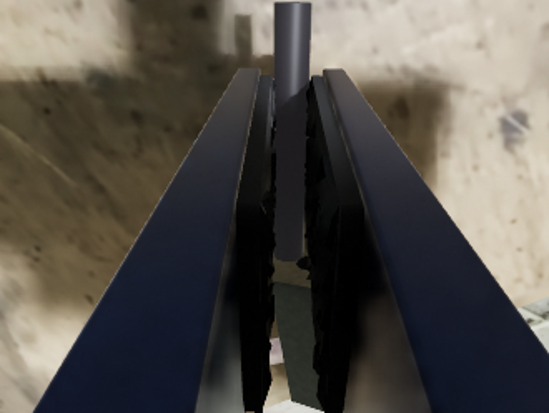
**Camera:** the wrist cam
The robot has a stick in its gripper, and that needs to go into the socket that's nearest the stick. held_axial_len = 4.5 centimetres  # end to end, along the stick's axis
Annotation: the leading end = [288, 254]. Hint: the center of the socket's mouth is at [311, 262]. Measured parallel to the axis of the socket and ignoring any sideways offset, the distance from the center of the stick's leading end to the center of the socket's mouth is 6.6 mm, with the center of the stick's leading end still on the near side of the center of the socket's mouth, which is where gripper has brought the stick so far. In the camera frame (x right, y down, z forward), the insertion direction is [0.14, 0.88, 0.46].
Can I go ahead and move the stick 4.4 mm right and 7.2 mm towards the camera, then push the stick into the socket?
No. That move goes the wrong way. Tilt the stick's back end 9° left, pivoting on its leading end. Shift the stick 4.4 mm right and 7.2 mm away from the camera. Then slide it straight in.
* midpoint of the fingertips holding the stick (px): [290, 145]
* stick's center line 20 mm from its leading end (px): [290, 157]
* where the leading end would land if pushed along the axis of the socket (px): [292, 282]
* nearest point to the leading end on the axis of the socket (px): [307, 235]
